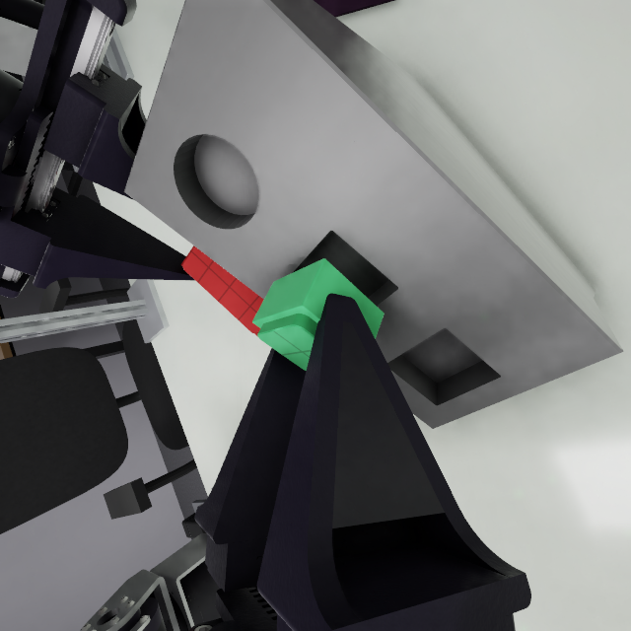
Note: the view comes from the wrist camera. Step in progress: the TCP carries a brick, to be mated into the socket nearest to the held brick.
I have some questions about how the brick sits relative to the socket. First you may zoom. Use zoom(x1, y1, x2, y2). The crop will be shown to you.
zoom(230, 140, 490, 400)
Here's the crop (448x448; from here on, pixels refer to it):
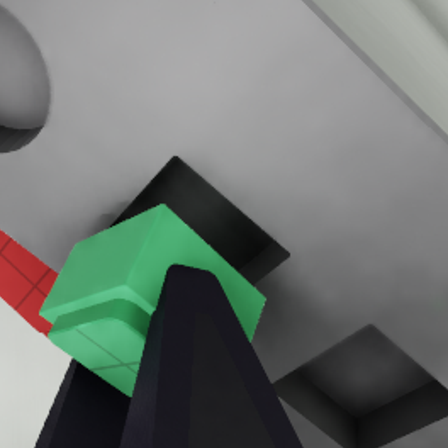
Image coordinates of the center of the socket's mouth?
(186, 251)
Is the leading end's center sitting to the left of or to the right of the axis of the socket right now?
left
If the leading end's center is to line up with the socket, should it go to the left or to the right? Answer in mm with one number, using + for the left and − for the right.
-2.3
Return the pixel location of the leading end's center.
(167, 270)
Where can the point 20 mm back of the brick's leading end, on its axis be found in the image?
(132, 348)
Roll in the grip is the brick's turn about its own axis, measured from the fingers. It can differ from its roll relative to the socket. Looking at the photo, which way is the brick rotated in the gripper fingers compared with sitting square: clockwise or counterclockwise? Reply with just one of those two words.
clockwise
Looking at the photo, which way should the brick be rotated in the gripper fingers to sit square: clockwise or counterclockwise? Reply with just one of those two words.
counterclockwise
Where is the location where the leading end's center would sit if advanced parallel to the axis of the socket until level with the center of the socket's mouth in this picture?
(178, 245)
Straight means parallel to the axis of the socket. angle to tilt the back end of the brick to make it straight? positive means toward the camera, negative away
+21°
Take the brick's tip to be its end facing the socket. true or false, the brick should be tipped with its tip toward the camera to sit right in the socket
false
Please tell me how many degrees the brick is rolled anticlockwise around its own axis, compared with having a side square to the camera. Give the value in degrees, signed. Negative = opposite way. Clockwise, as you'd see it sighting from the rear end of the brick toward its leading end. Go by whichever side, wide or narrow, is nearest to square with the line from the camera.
-30
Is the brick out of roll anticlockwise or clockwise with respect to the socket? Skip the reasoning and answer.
clockwise
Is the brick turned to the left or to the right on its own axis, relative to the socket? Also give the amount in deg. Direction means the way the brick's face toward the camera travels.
right, 11°
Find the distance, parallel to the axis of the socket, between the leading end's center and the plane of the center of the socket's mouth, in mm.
10.4 mm
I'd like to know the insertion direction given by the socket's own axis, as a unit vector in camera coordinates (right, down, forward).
[0.27, -0.60, 0.75]
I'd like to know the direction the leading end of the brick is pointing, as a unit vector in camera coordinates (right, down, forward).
[0.36, -0.81, 0.47]
